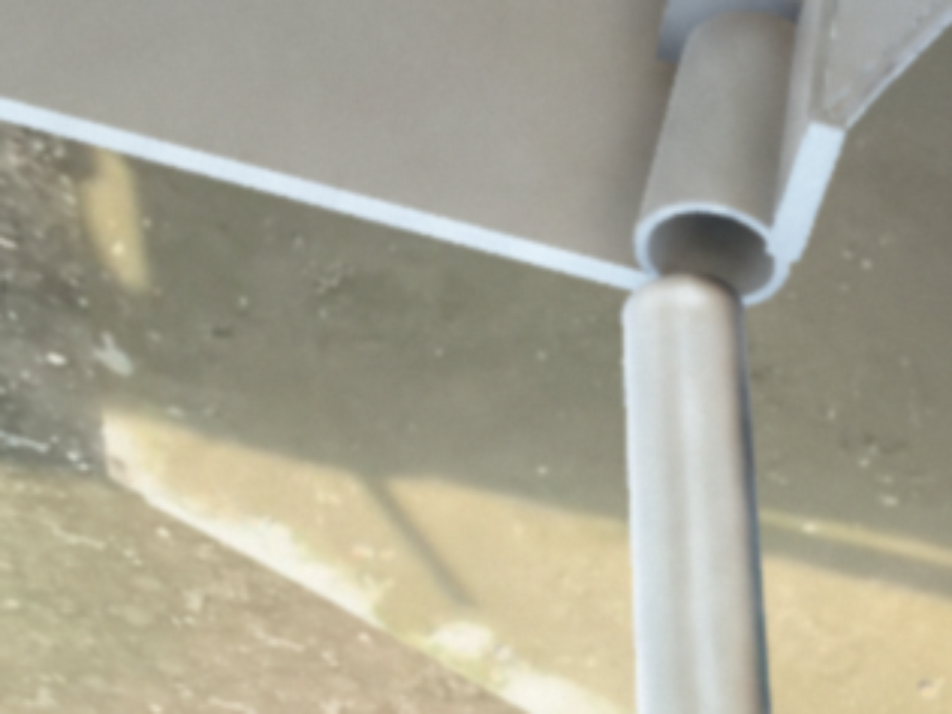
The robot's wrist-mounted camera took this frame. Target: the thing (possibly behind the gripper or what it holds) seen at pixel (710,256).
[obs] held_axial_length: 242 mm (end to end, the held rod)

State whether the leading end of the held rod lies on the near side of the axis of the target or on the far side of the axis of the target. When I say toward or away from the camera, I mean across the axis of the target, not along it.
far side

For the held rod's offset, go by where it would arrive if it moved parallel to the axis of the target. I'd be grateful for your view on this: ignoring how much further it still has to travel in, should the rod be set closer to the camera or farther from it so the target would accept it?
closer

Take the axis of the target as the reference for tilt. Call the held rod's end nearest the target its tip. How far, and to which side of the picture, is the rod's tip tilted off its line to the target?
13° to the left

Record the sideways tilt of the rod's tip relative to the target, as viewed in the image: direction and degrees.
Left, 13°

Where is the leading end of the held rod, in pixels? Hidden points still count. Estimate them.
[683, 310]

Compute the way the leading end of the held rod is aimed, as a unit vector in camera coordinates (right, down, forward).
[-0.02, -0.88, 0.48]

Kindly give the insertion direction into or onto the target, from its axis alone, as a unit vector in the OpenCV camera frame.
[0.21, -0.86, 0.47]

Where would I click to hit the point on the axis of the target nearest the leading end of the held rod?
[704, 282]

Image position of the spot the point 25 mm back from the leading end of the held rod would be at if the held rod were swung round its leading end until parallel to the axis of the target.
[640, 483]

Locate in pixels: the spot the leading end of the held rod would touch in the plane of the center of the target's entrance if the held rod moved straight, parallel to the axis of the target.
[689, 285]

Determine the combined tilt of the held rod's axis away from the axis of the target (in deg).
14
